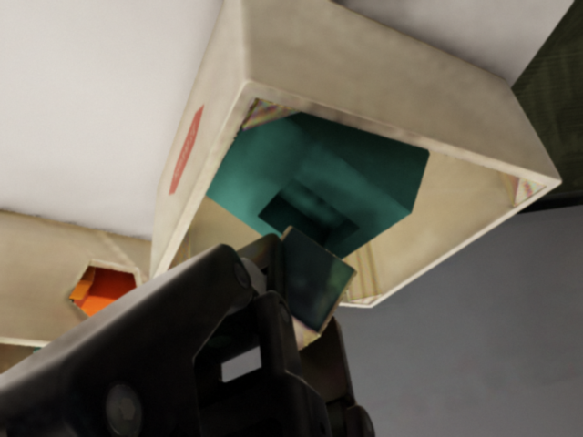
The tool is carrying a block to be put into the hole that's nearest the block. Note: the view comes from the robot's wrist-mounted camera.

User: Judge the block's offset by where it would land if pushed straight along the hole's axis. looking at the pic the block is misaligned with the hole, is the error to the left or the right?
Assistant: to the right

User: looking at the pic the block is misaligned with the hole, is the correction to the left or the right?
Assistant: to the left

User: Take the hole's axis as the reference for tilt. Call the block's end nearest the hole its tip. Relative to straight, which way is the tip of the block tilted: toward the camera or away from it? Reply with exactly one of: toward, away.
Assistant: toward

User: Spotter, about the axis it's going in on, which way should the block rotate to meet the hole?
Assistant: Clockwise

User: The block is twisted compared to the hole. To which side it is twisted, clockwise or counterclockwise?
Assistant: Counterclockwise

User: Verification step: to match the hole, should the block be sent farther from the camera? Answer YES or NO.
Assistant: NO

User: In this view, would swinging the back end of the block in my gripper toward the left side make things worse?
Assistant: Yes

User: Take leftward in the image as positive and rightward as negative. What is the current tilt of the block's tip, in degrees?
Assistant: -7°
